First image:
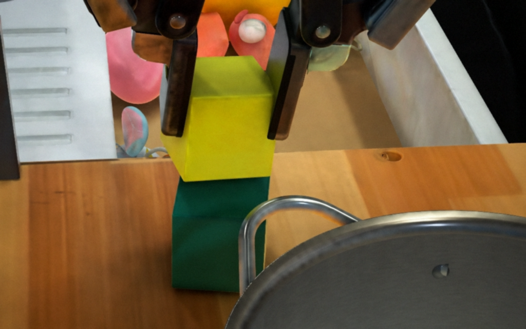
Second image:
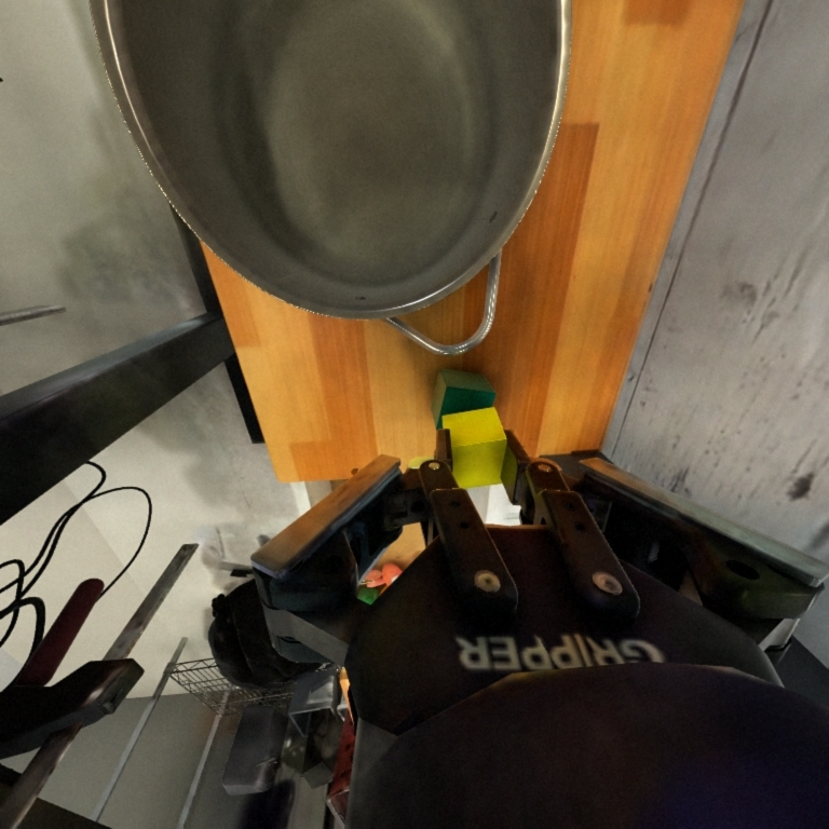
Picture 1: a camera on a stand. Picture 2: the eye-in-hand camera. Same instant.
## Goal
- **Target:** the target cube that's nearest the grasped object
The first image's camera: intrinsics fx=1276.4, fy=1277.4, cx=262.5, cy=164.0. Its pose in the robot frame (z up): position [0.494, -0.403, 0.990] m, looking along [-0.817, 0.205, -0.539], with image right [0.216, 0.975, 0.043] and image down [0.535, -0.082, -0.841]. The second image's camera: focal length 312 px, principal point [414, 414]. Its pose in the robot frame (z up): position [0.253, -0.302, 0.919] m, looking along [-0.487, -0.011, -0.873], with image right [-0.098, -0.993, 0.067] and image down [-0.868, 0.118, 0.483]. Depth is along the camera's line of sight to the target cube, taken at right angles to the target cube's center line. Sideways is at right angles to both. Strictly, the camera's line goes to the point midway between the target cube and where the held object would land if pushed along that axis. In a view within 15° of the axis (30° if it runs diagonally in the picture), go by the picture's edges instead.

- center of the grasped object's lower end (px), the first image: [214, 157]
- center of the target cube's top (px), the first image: [222, 191]
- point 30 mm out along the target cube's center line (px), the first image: [225, 110]
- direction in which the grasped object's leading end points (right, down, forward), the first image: [-0.12, 0.87, 0.47]
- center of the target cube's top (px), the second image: [465, 412]
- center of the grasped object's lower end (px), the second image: [470, 431]
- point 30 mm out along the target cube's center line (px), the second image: [478, 441]
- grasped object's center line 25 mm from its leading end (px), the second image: [477, 460]
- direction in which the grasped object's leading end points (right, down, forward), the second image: [0.02, -0.54, 0.84]
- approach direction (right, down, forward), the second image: [-0.07, -0.48, 0.87]
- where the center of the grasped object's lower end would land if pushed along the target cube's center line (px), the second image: [467, 424]
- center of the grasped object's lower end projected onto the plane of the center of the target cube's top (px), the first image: [213, 177]
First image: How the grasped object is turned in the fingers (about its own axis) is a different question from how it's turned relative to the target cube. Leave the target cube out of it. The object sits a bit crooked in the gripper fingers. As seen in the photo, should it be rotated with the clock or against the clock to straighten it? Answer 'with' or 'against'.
with
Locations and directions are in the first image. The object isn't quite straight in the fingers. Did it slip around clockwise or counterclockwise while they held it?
It slipped around counterclockwise, 11.6 degrees.
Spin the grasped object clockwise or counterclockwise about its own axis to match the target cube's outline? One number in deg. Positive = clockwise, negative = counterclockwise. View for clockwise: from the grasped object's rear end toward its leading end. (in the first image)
21.9
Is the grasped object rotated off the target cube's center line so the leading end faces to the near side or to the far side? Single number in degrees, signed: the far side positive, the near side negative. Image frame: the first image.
-4.2
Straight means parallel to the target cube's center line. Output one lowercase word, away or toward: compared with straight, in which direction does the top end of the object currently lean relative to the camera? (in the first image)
away
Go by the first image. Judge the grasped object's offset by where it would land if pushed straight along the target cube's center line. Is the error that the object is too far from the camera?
Yes
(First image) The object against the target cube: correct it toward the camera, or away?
toward the camera
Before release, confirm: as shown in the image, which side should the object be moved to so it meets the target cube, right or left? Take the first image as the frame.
Right
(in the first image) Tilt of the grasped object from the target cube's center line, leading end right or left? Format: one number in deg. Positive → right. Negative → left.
-4.5
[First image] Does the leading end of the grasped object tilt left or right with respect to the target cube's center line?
left
